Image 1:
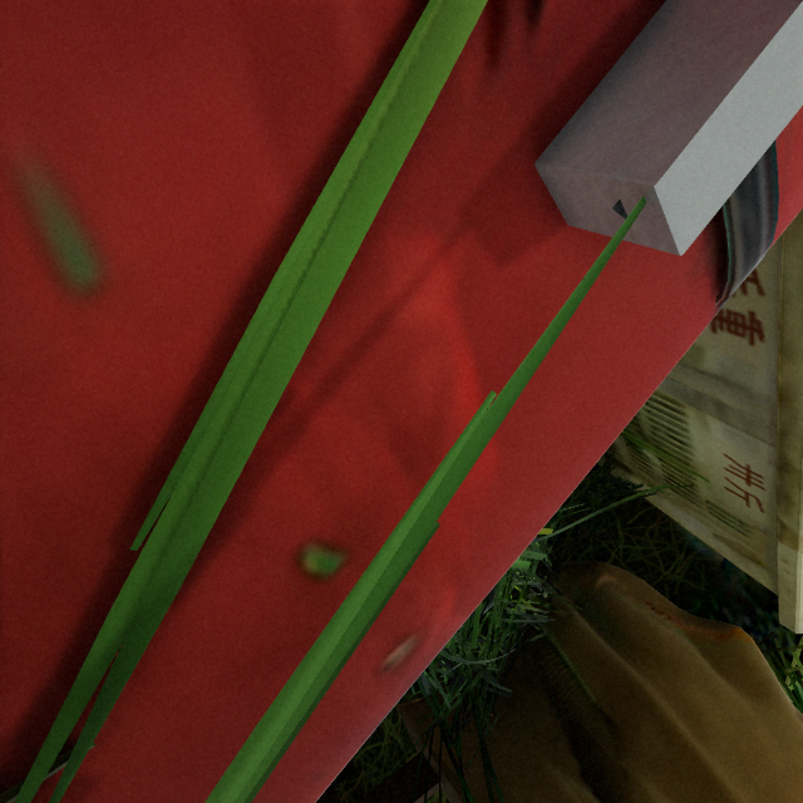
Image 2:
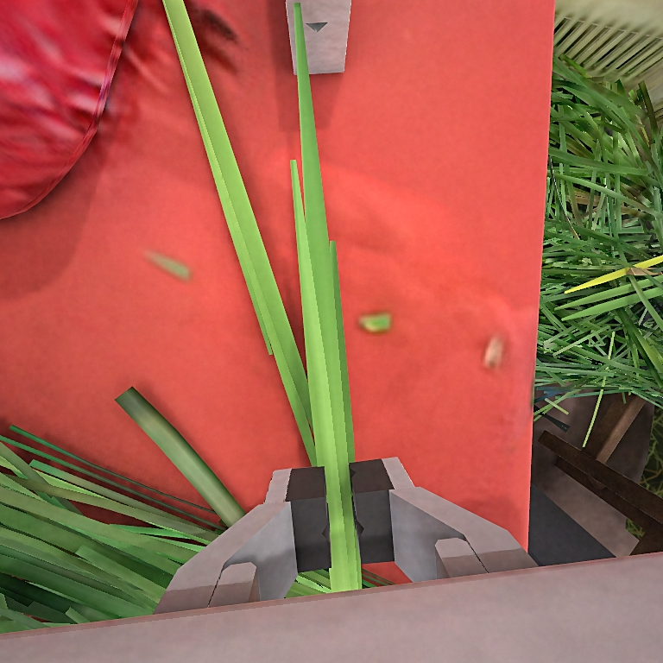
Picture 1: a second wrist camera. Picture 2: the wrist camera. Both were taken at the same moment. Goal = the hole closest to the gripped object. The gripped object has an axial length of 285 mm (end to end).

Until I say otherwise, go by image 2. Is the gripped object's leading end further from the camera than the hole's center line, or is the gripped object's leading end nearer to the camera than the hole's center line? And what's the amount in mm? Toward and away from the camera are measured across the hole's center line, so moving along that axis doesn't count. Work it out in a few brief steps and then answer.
Image 2: leading end at (296, 3), hole at (316, 27)
Image 1: leading end at (644, 198), hole at (618, 209)
Let g be the gap along the axis, d the offset away from image 2's camera, and s the offset to the right in image 2
s ≈ -5.1 mm
In image 2 it looks -4.8 mm out along the axis: 0.76 g + 0.65 d + 0.02 s = -4.8
In image 1 it looks 2.1 mm across the axis (right is positive): -0.72 d + 0.69 s = 2.1
Solving: g = 0.5 mm, d = -7.8 mm
Answer: Nearer, 7.8 mm
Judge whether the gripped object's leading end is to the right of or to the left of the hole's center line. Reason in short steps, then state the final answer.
Leading end at (296, 3), hole at (316, 27)
Gap along the axis ≈ 0.5 mm
Pushed straight in, it lands at (296, 1)
Its miss has a component of 17.9 px to the left
Scale that way ≈ 3.52 px/mm
Offset = 17.9 / 3.52 = 5.1 mm
Answer: Left
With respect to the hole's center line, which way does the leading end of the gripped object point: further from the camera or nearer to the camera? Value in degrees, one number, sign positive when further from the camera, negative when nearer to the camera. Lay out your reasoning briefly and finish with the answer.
If it were straight, the gripped object would be seen about 47° from end-on
It's seen about 43° from end-on
Its rear end leans 47 - 43 = 4° nearer to the camera, so its leading end points further from the camera
Answer: 4
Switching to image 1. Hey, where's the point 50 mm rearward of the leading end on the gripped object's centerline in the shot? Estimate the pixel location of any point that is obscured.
(472, 443)
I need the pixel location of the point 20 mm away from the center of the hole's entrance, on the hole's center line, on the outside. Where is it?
(550, 295)
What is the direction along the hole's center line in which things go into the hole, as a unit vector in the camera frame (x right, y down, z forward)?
[0.62, -0.78, 0.00]
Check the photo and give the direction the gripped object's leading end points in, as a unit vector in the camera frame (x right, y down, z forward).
[0.58, -0.81, 0.06]
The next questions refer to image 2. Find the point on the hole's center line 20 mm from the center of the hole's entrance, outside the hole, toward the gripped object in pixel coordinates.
(322, 101)
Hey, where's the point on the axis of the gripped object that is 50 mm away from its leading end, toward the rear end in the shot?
(312, 191)
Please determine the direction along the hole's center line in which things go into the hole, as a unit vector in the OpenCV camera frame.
[-0.08, -0.99, -0.13]
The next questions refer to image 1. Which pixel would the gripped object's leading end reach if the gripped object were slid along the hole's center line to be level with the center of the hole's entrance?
(645, 196)
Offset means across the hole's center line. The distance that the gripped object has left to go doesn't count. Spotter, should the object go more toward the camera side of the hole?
No
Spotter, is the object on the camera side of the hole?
Yes
